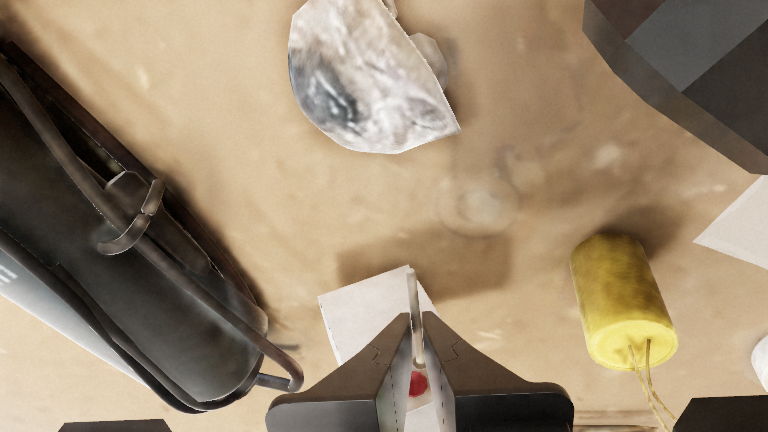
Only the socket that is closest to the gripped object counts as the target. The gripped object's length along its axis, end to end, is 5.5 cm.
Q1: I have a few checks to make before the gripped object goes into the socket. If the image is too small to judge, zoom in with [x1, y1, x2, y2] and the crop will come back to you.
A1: [360, 320, 460, 420]
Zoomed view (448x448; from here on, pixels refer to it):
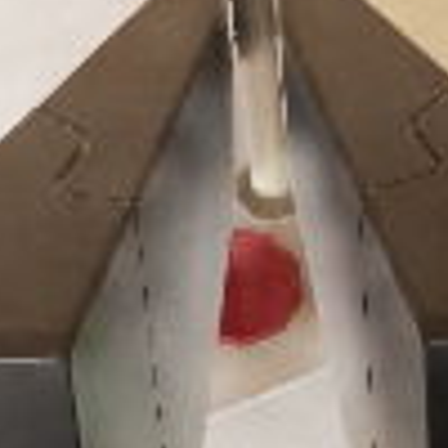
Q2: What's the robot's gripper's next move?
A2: Shift the gripped object 4.5 mm to the left. Then slide it straight in.
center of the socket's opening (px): (236, 285)
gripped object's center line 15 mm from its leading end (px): (261, 98)
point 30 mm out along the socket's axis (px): (210, 91)
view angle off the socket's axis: 33.5°
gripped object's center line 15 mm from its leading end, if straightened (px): (261, 100)
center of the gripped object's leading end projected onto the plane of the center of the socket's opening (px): (280, 267)
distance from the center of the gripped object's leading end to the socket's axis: 4.7 mm
